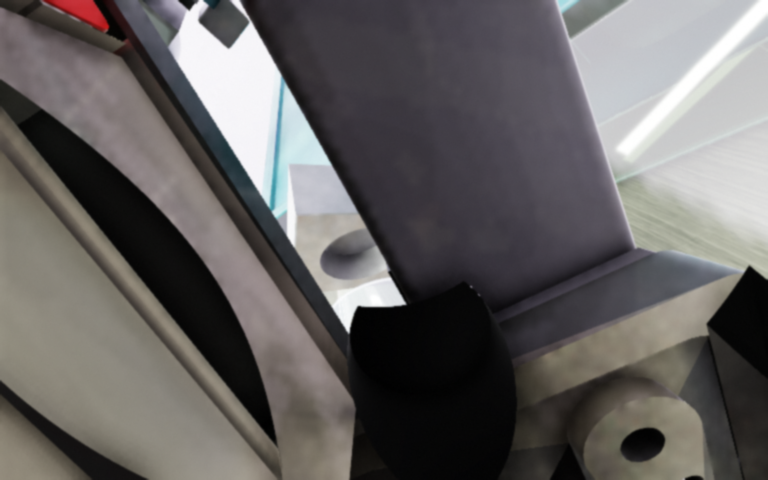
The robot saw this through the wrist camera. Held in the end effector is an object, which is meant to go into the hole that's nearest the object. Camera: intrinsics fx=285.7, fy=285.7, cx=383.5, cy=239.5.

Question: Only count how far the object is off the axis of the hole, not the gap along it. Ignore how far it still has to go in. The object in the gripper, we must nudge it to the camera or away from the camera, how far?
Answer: Away from the camera, 8.7 mm.
